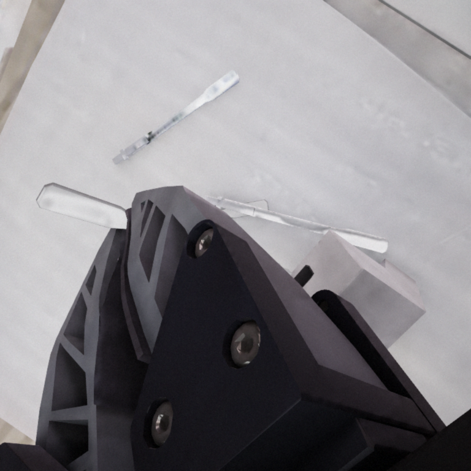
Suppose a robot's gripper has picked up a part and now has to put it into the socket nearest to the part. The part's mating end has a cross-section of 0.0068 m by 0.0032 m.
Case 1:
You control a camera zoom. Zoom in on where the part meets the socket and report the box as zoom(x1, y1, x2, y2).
zoom(250, 240, 350, 340)
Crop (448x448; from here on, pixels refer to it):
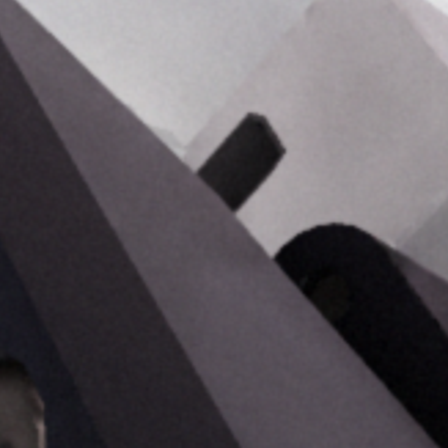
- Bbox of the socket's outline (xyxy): [179, 118, 280, 245]
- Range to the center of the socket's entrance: 17.0 cm
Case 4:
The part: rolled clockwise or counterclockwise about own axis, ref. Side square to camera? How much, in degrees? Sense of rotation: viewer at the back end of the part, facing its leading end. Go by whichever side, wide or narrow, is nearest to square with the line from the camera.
Clockwise, 30°
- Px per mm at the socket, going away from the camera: 6.0
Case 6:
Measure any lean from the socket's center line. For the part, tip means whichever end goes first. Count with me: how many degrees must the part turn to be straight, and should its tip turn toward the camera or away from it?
22 degrees, toward the camera.
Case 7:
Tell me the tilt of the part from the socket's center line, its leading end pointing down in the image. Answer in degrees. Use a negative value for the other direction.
-9
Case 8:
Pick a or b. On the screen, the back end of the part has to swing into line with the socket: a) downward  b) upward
b
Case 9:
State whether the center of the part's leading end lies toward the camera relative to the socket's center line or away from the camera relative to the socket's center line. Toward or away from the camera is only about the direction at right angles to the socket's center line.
Away
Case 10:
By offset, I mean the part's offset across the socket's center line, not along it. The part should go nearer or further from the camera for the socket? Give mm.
Nearer, 6.4 mm.
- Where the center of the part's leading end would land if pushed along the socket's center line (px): (189, 169)
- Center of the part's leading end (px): (166, 155)
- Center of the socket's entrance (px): (225, 180)
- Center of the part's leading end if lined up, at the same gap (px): (202, 166)
